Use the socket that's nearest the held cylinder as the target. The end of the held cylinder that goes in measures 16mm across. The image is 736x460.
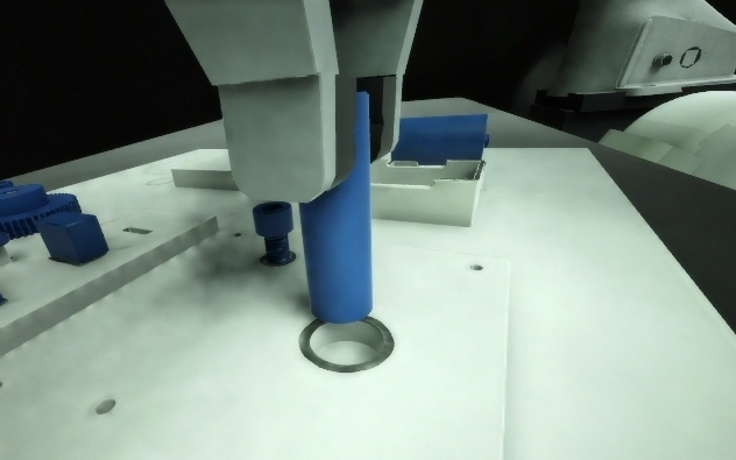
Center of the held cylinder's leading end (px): [341, 307]
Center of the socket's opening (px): [346, 338]
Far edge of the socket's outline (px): [345, 316]
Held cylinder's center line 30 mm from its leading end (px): [334, 191]
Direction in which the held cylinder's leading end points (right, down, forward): [0.11, 0.89, 0.45]
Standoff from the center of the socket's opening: 1 mm
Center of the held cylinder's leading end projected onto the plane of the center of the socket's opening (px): [341, 311]
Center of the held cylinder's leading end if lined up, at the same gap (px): [346, 334]
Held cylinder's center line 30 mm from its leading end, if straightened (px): [337, 193]
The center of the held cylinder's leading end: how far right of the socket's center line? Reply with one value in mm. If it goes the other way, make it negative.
-1
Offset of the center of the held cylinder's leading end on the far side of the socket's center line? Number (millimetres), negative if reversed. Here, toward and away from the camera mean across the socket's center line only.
11
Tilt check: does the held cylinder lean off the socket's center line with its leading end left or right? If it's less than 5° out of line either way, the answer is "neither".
neither
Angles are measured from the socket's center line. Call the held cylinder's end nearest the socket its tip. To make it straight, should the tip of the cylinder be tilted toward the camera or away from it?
The tip should be tilted 2° away from the camera.
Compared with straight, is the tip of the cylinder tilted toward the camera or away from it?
The tip is tilted 2° toward the camera.
